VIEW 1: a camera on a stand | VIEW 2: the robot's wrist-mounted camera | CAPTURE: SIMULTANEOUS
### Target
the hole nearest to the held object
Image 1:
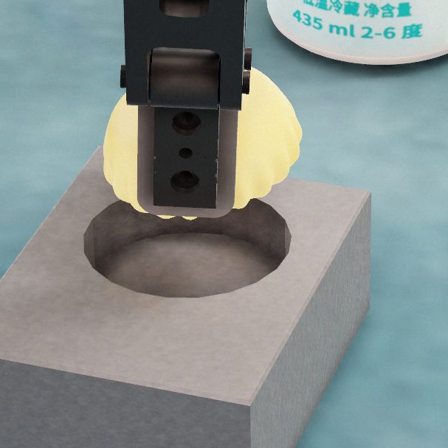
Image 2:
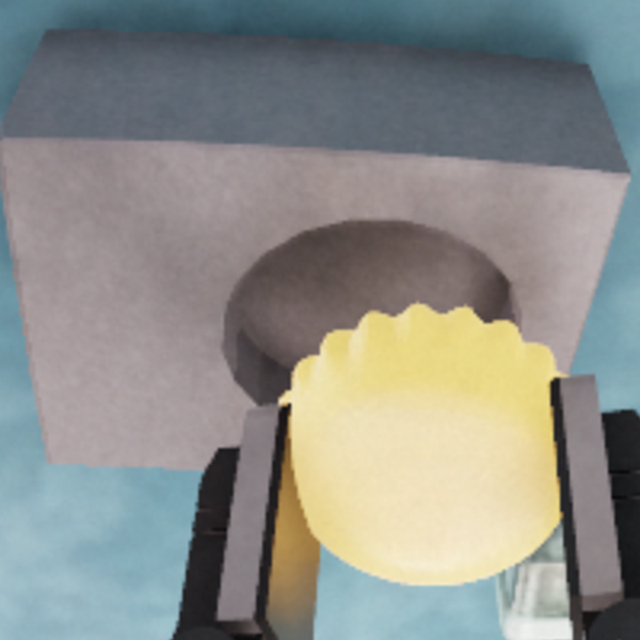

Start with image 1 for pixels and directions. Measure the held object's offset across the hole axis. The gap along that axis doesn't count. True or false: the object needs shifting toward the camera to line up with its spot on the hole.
True
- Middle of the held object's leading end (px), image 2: [432, 421]
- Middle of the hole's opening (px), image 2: [371, 340]

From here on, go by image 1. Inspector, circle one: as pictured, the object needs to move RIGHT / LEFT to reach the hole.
Left

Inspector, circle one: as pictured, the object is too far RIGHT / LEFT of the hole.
Right
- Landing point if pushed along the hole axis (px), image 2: [425, 352]
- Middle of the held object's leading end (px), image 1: [206, 165]

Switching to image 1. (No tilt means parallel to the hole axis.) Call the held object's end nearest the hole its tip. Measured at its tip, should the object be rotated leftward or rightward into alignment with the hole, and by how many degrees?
Leftward, 10°

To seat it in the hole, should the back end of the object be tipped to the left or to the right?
right
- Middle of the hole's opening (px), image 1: [187, 239]
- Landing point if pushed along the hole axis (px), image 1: [207, 221]

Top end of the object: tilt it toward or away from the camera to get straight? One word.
away

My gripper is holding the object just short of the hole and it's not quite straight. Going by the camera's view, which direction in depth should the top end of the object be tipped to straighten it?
Away from the camera
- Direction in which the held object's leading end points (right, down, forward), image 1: [0.17, 0.76, 0.62]
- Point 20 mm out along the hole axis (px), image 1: [184, 167]
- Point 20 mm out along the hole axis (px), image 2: [376, 431]

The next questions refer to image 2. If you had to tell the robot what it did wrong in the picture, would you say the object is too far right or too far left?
I'd say it's too far right.

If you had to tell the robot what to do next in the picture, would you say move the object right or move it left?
I'd say move it left.
